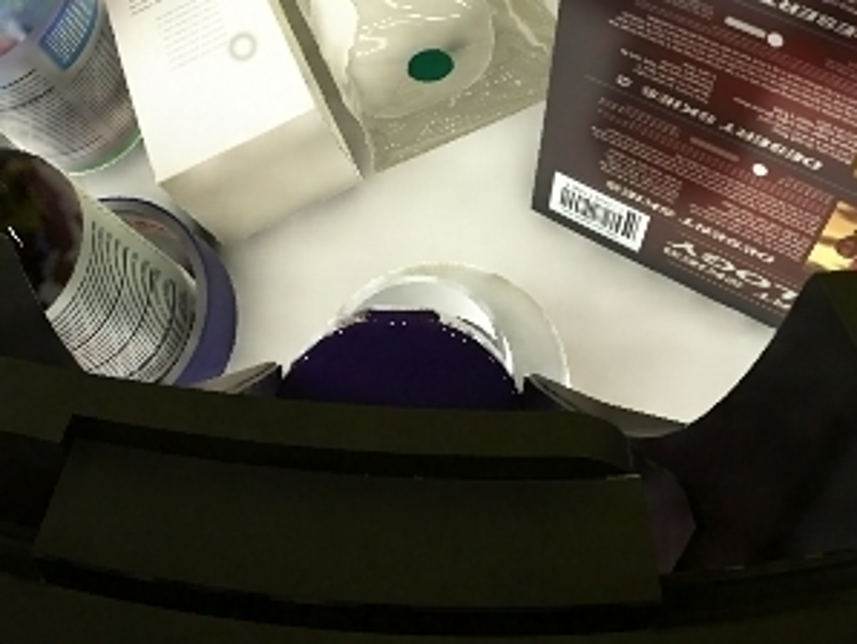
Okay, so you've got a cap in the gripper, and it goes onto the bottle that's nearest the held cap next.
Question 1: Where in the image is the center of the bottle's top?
[413, 360]
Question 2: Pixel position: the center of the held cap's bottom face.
[398, 421]
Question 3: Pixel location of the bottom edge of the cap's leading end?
[400, 530]
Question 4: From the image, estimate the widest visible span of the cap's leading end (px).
245 px
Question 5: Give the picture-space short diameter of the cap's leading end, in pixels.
224 px
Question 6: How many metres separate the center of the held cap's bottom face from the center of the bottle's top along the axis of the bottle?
0.0138 m
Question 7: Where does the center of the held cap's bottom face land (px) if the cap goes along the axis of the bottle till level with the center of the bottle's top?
[412, 429]
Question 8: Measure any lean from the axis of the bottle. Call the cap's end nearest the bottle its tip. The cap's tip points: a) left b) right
a
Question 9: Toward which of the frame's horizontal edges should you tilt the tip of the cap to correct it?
Toward the bottom edge
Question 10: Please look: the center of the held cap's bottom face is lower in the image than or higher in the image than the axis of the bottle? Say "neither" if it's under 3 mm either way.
Lower
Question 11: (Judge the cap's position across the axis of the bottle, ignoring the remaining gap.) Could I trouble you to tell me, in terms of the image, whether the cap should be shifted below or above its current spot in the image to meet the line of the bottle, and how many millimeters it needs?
Above, 15.3 mm
